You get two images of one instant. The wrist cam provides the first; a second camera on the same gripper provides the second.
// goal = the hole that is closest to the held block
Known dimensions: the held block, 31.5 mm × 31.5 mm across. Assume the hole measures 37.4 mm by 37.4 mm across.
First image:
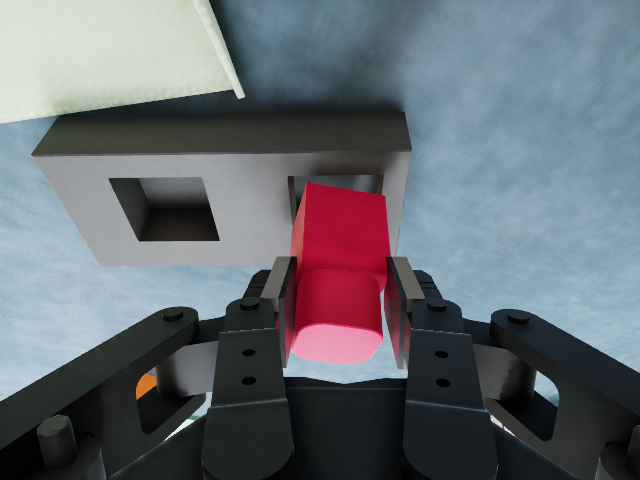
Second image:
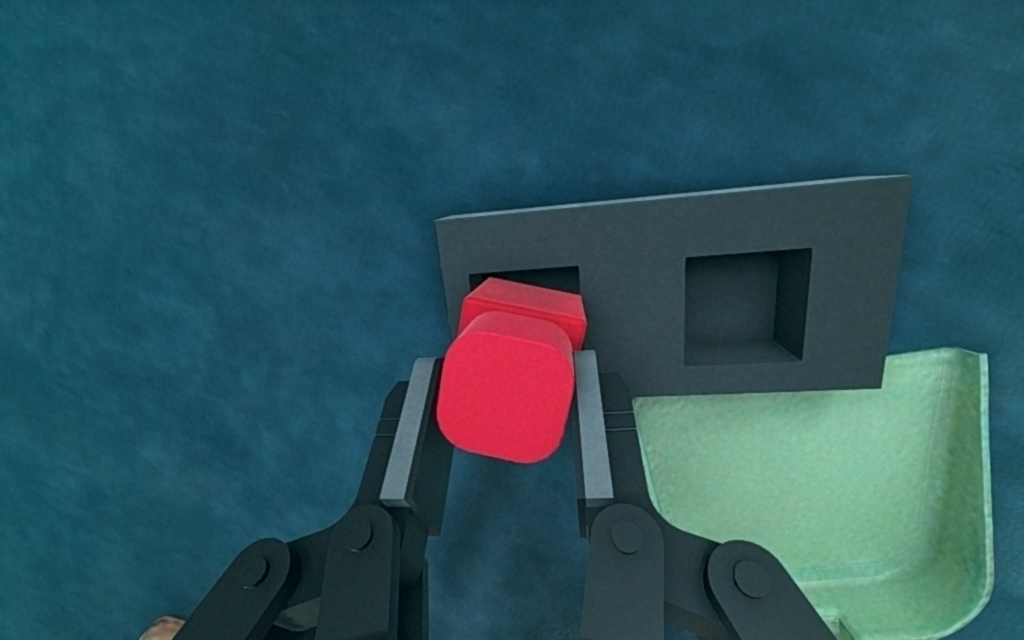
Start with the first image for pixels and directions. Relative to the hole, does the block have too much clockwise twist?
Yes.

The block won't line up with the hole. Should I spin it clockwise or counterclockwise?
Spin it 15.5° counterclockwise.

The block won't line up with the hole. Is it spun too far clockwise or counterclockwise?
It's spun 15.5° too far clockwise.

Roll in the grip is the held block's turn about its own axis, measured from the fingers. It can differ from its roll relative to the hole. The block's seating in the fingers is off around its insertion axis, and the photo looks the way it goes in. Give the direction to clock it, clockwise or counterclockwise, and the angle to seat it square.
counterclockwise, 15.4°

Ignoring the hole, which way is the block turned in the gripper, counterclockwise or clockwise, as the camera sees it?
It's turned clockwise in the gripper.

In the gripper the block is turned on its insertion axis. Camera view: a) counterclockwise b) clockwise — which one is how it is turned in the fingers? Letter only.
b

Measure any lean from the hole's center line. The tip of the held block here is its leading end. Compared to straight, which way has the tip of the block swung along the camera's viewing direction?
Toward the camera

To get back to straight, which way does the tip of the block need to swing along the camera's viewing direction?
Away from the camera

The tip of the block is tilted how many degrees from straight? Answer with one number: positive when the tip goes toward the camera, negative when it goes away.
+3.6°

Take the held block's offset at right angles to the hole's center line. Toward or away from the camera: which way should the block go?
Away from the camera

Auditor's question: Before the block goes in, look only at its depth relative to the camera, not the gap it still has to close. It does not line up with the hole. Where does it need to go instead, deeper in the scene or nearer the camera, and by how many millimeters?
Deeper in the scene, 2 mm
